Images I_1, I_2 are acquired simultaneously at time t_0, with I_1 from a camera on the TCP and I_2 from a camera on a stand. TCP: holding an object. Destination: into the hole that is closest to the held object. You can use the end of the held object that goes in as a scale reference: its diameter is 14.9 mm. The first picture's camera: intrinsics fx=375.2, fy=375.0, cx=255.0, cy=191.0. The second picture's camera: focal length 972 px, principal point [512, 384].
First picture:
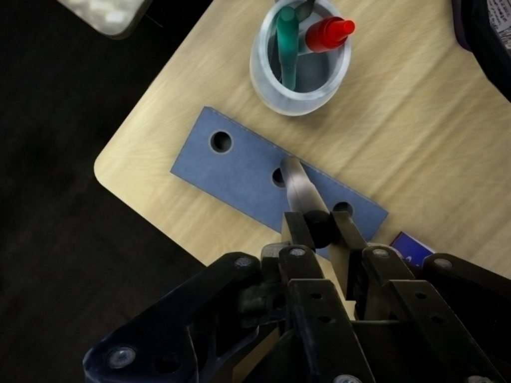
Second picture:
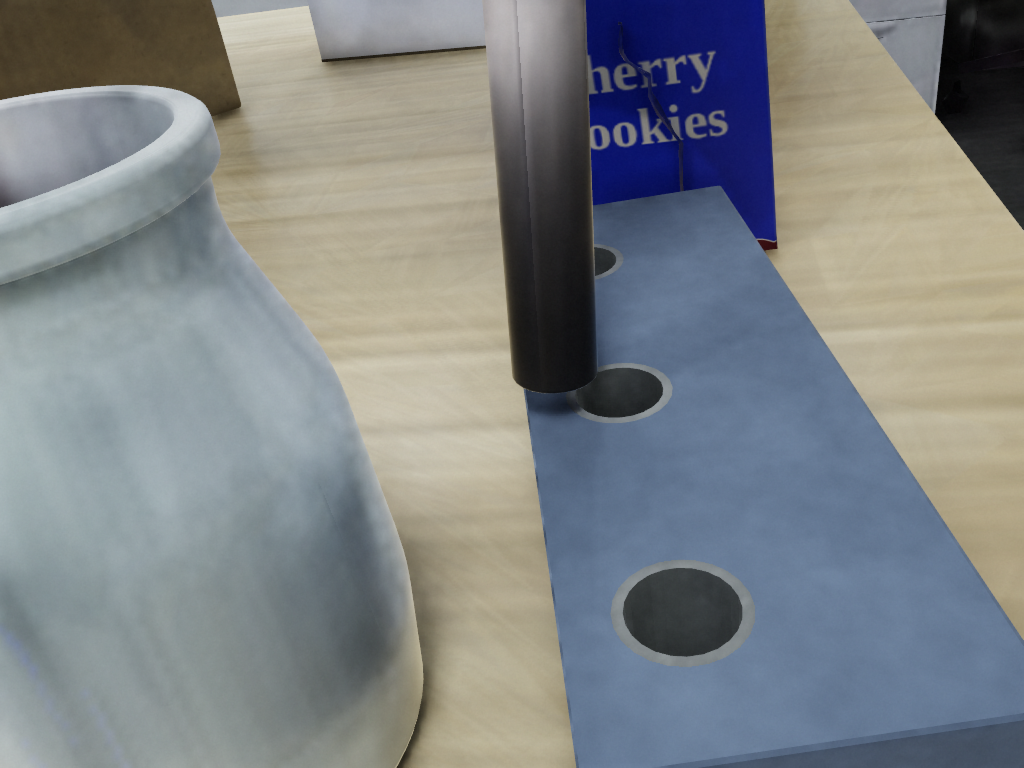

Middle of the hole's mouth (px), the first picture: [282, 177]
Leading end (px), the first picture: [289, 165]
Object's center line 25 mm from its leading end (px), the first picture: [293, 175]
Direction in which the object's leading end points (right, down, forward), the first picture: [-0.02, -0.31, 0.95]
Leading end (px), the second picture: [555, 374]
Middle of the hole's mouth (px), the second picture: [618, 391]
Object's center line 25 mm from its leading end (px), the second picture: [547, 237]
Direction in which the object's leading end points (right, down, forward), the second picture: [0.07, 0.89, 0.46]
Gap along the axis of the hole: 6.0 mm
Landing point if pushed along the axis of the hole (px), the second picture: [559, 403]
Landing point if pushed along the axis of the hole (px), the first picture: [289, 164]

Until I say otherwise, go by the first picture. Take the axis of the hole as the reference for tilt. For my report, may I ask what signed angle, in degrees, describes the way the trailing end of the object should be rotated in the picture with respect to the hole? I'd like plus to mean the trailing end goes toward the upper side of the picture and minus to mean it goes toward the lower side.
+7°

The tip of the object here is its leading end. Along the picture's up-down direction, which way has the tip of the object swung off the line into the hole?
Upward

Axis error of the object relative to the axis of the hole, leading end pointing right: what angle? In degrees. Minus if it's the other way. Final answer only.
-3

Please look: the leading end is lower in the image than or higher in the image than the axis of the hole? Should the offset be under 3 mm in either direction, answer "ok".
Higher

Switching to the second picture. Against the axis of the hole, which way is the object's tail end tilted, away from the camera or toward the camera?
Away

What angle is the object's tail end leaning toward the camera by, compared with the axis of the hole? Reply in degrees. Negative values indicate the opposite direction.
-6
